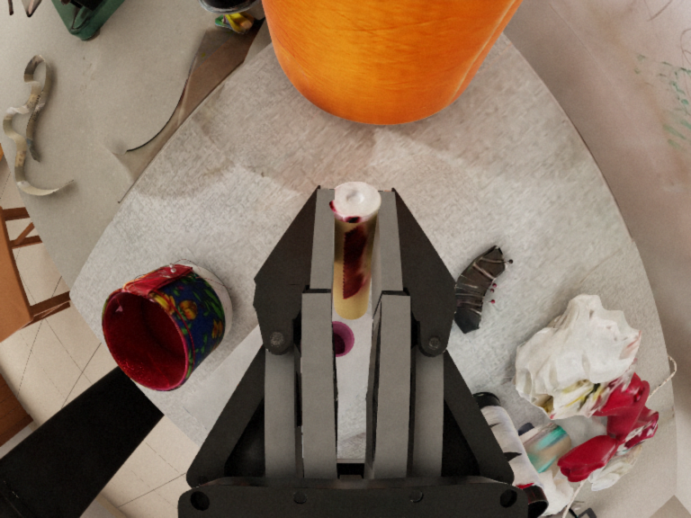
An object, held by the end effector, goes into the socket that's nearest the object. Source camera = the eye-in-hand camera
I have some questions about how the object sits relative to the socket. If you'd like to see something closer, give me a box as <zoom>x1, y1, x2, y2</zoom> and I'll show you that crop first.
<zoom>280, 220, 480, 420</zoom>
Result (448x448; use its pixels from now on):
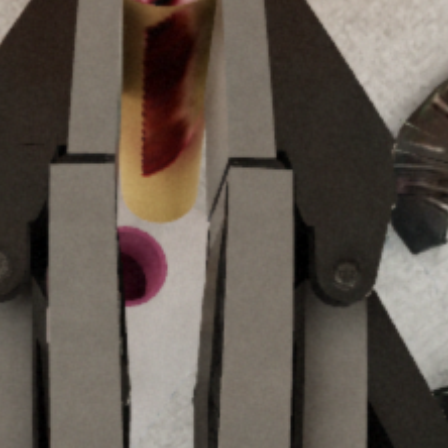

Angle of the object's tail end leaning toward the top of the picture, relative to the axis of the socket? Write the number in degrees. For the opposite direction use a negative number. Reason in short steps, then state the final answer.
Leading end at (159, 190)
50 mm back along its center line: (164, 43)
If it were straight, that would be at (232, 79)
The difference has a component of 33.2 px toward the top of the picture
At about 5.08 px/mm, that's 33.2 / 5.08 = 6.5 mm
Its tail end leans asin(6.5 / 50) = 7° that way, so its leading end points toward the bottom of the picture
=> 7

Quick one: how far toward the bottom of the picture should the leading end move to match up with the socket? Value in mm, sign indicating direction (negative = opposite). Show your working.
Leading end at (159, 190), socket at (126, 265)
Gap along the axis ≈ 35.3 mm
Pushed straight in, it lands at (128, 237)
Its miss has a component of 28.4 px toward the top of the picture
Scale that way ≈ 3.56 px/mm
Offset = 28.4 / 3.56 = 8.0 mm
=> 8.0

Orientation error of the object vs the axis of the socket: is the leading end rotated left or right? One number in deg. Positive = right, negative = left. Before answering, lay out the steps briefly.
Leading end at (159, 190)
50 mm back along its center line: (164, 43)
If it were straight, that would be at (232, 79)
The difference has a component of 64.3 px left
At about 5.79 px/mm, that's 64.3 / 5.79 = 11.1 mm
Its tail end leans asin(11.1 / 50) = 13° that way, so its leading end points right
=> 13
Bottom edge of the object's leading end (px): (160, 224)
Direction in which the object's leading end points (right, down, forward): [0.00, 0.61, 0.79]
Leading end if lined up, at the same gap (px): (158, 223)
